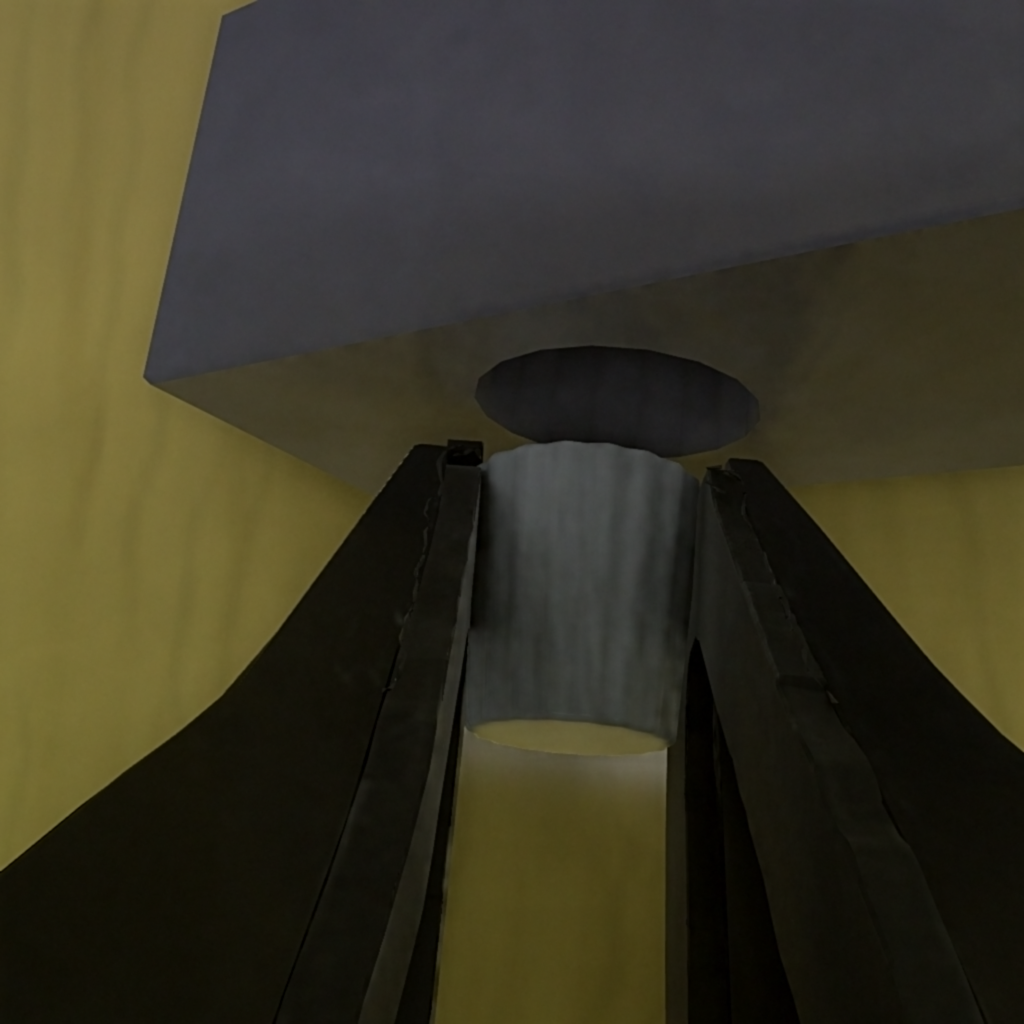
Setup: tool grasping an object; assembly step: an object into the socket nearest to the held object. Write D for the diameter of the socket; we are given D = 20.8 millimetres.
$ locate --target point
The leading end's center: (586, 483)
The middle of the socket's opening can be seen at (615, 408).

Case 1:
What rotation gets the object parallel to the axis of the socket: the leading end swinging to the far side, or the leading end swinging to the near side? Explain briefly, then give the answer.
If it were straight, the object would be seen about 71° from end-on
It's seen about 68° from end-on
Its rear end leans 71 - 68 = 3° to the near side, so its leading end points to the far side
So: near side

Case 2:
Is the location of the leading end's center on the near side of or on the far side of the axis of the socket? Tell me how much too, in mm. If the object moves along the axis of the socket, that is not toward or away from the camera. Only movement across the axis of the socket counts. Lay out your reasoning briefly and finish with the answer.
Leading end at (586, 483), socket at (615, 408)
Gap along the axis ≈ 4.5 mm
Pushed straight in, it lands at (591, 428)
Its miss has a component of 21.8 px to the far side
Scale that way ≈ 5.06 px/mm
Offset = 21.8 / 5.06 = 4.3 mm
So: far side, 4.3 mm

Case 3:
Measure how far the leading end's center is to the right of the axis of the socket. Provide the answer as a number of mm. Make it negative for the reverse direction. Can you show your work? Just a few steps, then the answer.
Leading end at (586, 483), socket at (615, 408)
Gap along the axis ≈ 4.5 mm
Pushed straight in, it lands at (591, 428)
Its miss has a component of 22.4 px left
Scale that way ≈ 13.42 px/mm
Offset = 22.4 / 13.42 = 1.7 mm
So: -1.7

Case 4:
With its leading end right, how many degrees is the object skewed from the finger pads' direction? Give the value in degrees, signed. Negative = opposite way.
0
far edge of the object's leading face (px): (583, 522)
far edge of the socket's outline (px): (609, 457)
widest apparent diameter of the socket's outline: 287 px
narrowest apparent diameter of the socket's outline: 110 px
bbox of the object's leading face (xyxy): [470, 437, 703, 522]
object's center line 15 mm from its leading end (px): (573, 679)
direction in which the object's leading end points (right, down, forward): [0.08, -0.94, 0.34]
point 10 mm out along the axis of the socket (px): (603, 539)
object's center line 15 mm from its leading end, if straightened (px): (566, 681)
